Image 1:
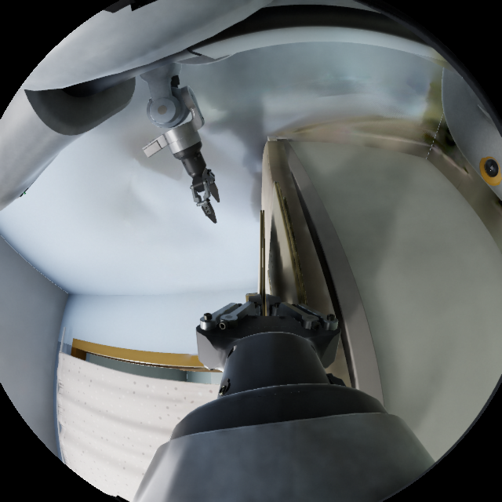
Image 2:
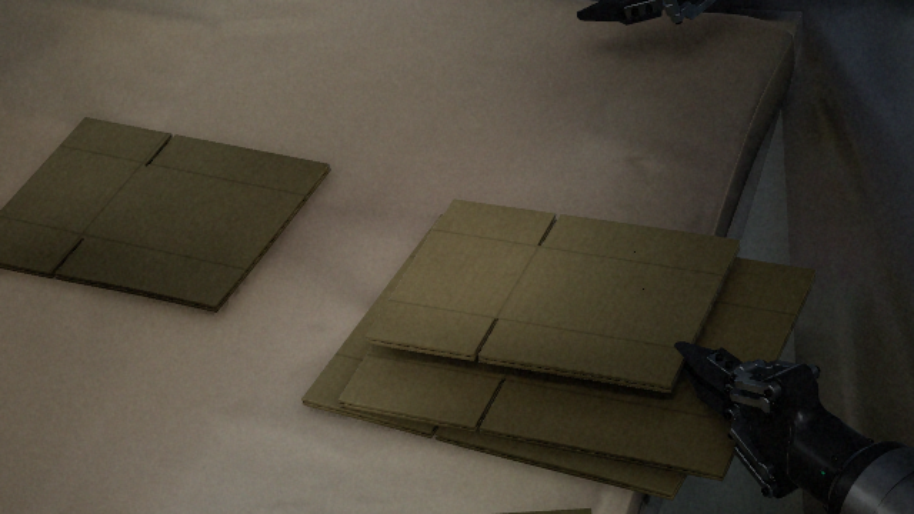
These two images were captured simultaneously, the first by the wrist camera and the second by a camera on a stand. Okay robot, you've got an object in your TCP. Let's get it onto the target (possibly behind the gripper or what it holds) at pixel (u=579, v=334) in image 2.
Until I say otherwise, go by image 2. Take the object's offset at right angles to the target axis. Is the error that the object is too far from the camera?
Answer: Yes
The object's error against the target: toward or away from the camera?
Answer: Away
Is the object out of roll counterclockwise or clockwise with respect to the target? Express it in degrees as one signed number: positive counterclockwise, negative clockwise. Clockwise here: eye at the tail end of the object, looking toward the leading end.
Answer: 3
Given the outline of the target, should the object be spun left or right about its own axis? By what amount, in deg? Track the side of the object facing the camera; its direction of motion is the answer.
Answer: left, 3°
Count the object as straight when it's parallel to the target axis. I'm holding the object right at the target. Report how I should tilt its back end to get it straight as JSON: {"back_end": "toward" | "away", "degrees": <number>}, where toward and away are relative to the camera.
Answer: {"back_end": "toward", "degrees": 5}
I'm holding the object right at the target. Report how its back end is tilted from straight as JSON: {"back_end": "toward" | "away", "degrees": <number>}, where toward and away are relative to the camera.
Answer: {"back_end": "away", "degrees": 5}
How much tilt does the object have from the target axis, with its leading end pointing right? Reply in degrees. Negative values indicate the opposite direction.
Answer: -4
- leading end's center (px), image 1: [262, 291]
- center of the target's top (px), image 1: [278, 290]
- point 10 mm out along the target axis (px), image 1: [272, 291]
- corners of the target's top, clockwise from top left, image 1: [273, 180], [306, 360], [278, 354], [267, 266]
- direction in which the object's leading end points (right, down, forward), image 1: [1.00, 0.02, -0.03]
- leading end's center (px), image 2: [556, 295]
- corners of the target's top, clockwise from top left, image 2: [453, 211], [817, 269], [722, 474], [335, 402]
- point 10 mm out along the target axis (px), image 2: [578, 323]
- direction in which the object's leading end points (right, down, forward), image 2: [0.04, 0.83, 0.55]
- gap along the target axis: 25.0 mm
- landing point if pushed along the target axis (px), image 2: [560, 323]
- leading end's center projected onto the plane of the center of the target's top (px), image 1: [276, 289]
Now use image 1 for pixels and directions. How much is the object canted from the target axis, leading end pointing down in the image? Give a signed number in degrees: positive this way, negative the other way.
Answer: 7
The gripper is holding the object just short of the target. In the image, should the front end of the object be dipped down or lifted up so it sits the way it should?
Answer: up
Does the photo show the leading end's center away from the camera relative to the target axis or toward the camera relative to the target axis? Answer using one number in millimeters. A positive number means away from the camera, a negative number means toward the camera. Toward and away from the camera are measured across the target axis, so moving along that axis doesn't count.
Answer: 18.3
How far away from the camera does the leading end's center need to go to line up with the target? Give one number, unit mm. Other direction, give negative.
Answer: -18.3
